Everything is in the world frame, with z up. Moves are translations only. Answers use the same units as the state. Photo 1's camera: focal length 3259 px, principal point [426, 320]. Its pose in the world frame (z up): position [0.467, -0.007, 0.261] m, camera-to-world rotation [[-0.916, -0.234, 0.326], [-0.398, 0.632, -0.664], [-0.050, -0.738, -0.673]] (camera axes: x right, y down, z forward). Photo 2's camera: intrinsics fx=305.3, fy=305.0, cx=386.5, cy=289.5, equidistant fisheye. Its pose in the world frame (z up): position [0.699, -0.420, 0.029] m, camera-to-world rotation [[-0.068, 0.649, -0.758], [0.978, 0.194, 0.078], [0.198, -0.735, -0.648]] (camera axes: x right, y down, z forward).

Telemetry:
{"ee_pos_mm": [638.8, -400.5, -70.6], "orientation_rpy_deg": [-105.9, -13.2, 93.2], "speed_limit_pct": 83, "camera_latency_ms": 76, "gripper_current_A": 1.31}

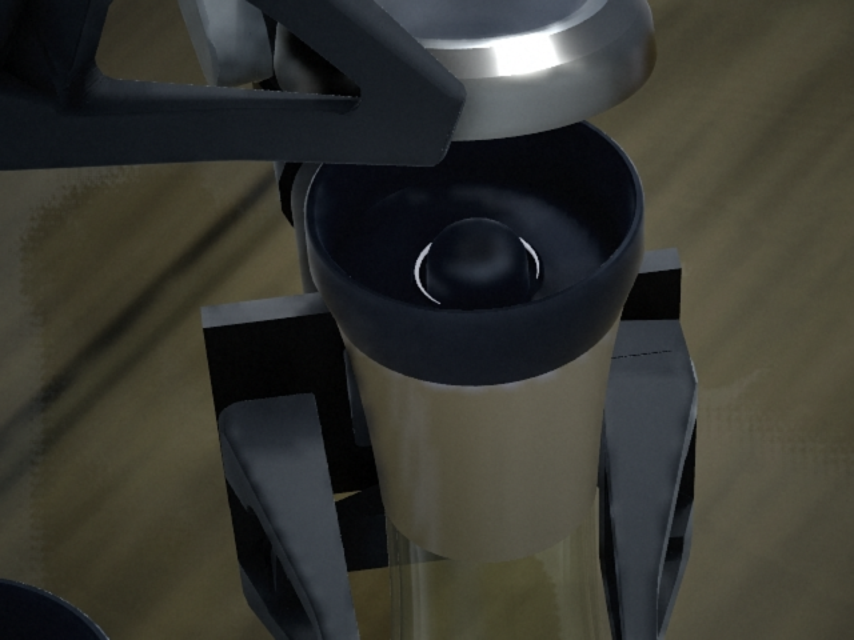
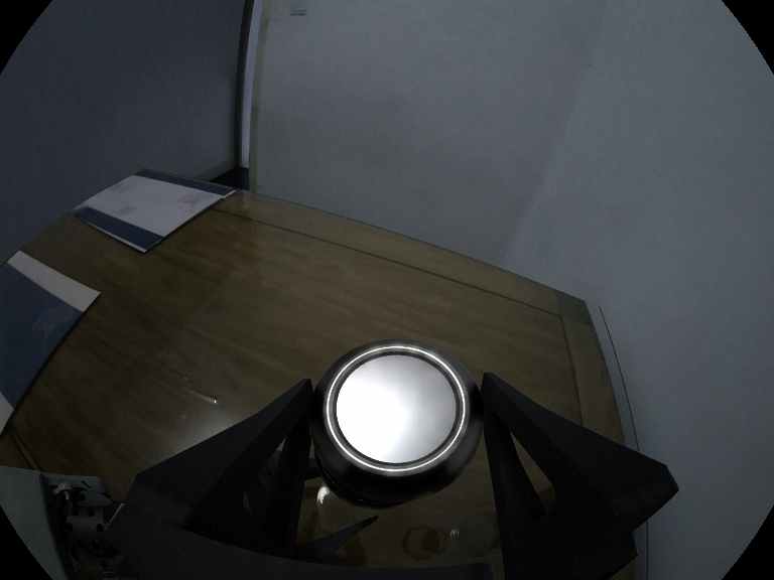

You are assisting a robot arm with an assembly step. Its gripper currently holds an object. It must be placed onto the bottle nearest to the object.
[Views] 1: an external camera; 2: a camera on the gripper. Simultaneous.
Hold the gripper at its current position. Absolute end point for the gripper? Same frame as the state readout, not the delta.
[638.8, -400.5, -70.6]
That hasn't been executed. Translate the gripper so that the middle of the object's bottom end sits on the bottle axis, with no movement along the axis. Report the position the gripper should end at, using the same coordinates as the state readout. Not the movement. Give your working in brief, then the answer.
Now at [638.8, -400.5, -70.6]
Move by [0.1, -0.6, 0.0]
x: 638.8 + 0.1 = 638.9
y: -400.5 - 0.6 = -401.1
z: -70.6 + 0.0 = -70.6
=> [638.9, -401.1, -70.6]
